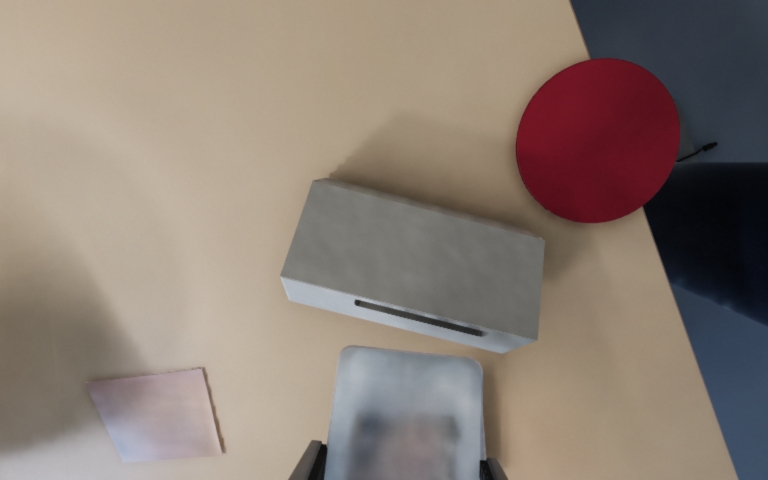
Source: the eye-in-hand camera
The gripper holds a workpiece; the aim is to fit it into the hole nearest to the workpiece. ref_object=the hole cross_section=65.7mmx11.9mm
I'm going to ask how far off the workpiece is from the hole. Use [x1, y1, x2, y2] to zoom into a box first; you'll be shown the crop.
[310, 220, 570, 480]
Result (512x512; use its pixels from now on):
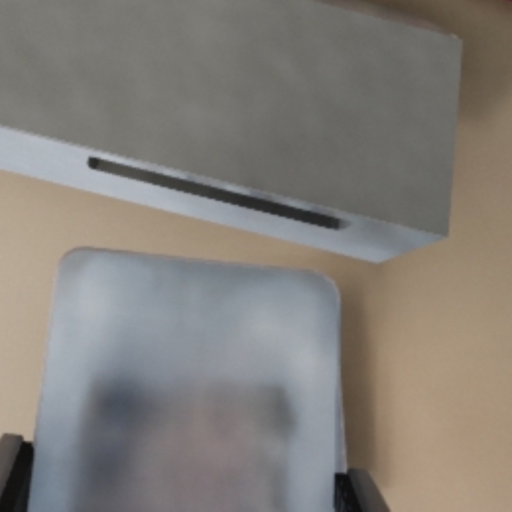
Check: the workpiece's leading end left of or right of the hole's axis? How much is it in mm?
left, 2 mm
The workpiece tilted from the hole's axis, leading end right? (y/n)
no
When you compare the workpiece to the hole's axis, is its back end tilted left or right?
right
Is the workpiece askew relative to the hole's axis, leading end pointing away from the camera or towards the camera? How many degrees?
towards, 5°
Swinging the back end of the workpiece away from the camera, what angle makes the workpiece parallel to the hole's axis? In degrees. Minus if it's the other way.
-5
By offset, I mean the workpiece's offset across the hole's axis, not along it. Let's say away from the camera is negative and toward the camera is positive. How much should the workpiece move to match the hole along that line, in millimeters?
-11 mm
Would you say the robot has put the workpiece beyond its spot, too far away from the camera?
No
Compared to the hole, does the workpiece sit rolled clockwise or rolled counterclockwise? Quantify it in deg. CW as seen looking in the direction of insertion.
counterclockwise, 5°
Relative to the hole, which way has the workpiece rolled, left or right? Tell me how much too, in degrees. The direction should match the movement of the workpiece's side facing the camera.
left, 5°
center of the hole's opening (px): (218, 194)
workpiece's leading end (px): (198, 259)
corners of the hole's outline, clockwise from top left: (88, 155), (356, 222), (339, 231), (86, 167)
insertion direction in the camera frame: [0.22, -0.89, 0.40]
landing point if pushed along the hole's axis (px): (213, 181)
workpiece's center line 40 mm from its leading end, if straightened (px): (160, 455)
